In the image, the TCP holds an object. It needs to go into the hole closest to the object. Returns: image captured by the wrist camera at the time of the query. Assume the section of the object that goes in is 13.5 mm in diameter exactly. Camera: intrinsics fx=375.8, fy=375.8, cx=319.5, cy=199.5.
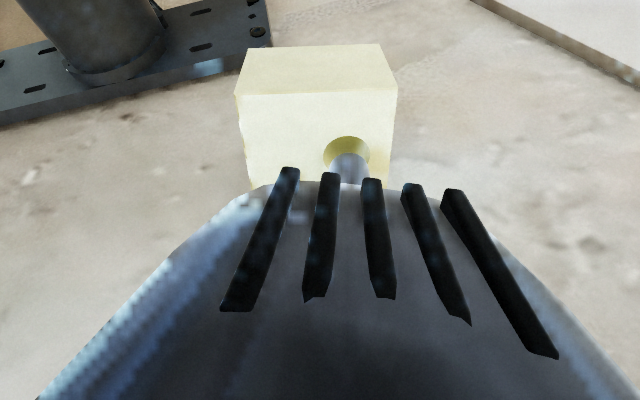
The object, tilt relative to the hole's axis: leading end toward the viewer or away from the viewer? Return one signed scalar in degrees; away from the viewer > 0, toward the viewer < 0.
14.5
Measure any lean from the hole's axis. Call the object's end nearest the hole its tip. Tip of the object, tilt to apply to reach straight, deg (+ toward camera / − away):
14.5°
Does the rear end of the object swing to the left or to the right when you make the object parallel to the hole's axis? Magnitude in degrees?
4.0 deg right
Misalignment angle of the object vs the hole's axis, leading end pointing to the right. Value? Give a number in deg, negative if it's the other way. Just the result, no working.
4.0
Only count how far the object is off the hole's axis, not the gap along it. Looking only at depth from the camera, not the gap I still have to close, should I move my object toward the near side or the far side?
Toward the far side.
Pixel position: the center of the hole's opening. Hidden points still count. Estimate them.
(346, 156)
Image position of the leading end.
(348, 170)
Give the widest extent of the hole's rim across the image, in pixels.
48
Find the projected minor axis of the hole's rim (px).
39
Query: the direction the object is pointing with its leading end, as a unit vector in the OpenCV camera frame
[0.08, -0.45, 0.89]
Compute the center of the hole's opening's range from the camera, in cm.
12.2 cm
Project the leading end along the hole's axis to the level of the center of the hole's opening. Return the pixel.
(346, 152)
